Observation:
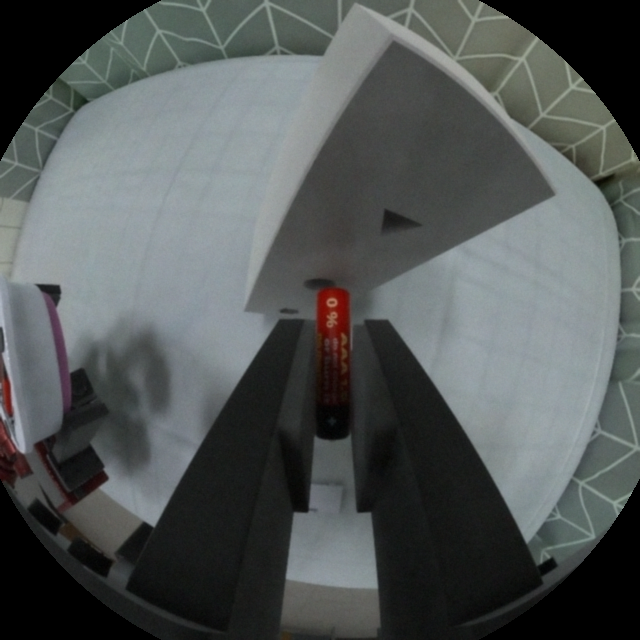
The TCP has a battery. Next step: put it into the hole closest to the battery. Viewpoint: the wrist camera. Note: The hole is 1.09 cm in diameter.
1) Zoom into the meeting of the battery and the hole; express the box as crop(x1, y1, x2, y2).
crop(240, 240, 420, 420)
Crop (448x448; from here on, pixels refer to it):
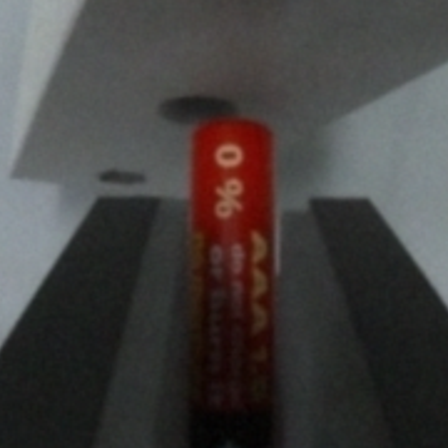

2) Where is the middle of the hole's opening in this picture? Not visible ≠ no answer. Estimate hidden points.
(199, 112)

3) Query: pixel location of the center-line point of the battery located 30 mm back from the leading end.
(231, 377)

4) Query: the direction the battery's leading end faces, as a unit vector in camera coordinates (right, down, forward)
[0.01, -0.97, 0.23]

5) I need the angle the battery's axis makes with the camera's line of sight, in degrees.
70°

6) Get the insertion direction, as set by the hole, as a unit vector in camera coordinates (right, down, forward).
[0.03, -0.98, 0.22]

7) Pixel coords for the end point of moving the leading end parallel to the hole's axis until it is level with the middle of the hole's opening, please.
(233, 111)

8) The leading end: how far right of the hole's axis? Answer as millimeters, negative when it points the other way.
4.2

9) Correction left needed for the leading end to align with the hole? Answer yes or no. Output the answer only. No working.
yes

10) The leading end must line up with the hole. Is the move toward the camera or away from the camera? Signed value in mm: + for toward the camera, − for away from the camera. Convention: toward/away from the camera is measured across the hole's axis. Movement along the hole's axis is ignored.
-0.6
